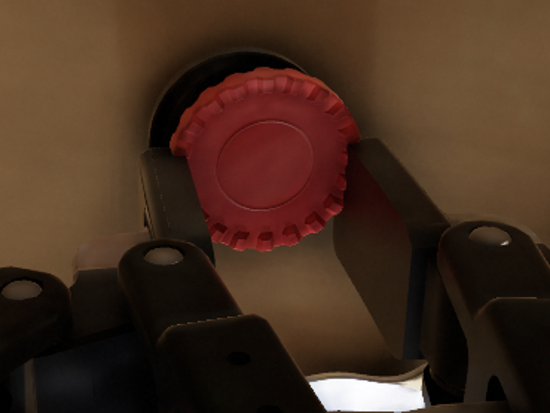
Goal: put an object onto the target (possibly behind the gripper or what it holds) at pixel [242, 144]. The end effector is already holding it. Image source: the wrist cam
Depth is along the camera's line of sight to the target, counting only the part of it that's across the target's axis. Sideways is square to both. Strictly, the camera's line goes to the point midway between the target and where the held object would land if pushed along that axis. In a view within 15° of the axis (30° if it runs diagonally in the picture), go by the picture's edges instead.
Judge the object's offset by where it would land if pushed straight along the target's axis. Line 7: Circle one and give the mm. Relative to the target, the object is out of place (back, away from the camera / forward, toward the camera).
Back, away from the camera, 2 mm

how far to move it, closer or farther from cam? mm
closer, 2 mm

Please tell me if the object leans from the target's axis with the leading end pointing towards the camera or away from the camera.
Towards

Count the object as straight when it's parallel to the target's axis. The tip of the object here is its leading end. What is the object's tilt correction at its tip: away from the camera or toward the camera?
The tip needs 9° away from the camera.

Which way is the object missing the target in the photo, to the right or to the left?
It's missing it to the right.

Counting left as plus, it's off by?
-2 mm
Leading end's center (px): (260, 155)
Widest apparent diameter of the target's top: 189 px
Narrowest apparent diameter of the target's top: 176 px
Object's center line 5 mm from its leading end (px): (267, 168)
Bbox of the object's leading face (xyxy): [167, 65, 353, 237]
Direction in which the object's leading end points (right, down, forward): [-0.08, -0.49, 0.87]
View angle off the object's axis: 28°
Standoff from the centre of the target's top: 3 mm
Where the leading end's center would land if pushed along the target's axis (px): (257, 150)
